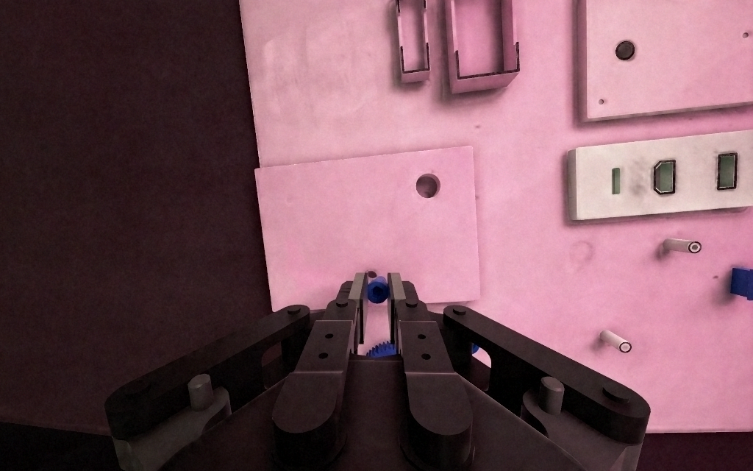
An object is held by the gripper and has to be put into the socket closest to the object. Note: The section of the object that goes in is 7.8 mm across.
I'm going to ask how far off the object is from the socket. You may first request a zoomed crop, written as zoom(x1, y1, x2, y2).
zoom(330, 210, 430, 310)
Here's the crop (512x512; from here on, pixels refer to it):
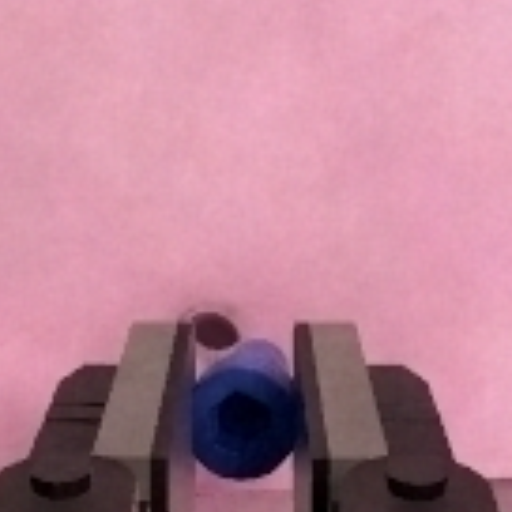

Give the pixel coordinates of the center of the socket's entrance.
(208, 343)

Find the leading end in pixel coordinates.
(258, 369)

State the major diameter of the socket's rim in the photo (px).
61

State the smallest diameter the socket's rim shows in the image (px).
59

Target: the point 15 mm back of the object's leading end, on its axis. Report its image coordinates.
(248, 398)

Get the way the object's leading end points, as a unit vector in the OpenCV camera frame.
[0.09, -0.05, 0.99]

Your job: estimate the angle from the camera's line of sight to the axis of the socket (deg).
16

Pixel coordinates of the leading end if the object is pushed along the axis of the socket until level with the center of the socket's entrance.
(265, 339)

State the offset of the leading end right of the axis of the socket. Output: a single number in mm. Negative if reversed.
7

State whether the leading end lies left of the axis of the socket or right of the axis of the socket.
right

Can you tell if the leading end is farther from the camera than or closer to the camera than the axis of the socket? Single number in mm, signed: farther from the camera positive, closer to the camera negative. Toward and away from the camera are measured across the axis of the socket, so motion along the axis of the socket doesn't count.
-3

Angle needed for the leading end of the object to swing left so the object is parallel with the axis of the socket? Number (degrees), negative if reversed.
1
